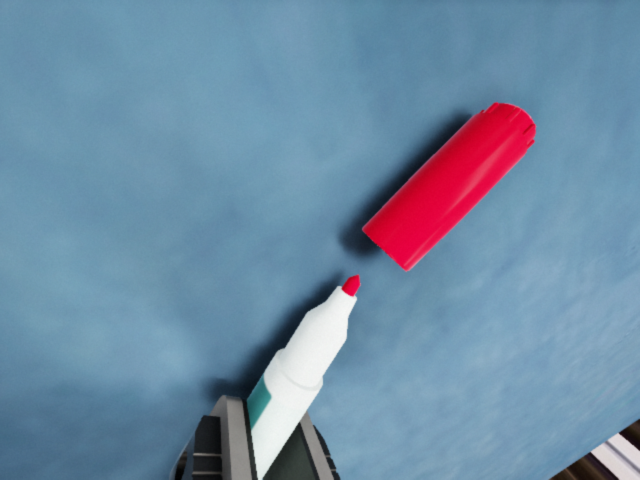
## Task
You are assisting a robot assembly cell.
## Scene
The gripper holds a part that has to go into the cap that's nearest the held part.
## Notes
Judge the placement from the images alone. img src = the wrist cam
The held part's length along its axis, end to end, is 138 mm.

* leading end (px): x=359, y=274
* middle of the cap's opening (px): x=383, y=250
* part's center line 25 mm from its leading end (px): x=315, y=343
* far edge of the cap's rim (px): x=383, y=250
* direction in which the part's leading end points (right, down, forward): [0.52, -0.85, -0.09]
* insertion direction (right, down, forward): [0.68, -0.72, -0.13]
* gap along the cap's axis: 10.0 mm
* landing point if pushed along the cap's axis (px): x=383, y=250
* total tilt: 12°
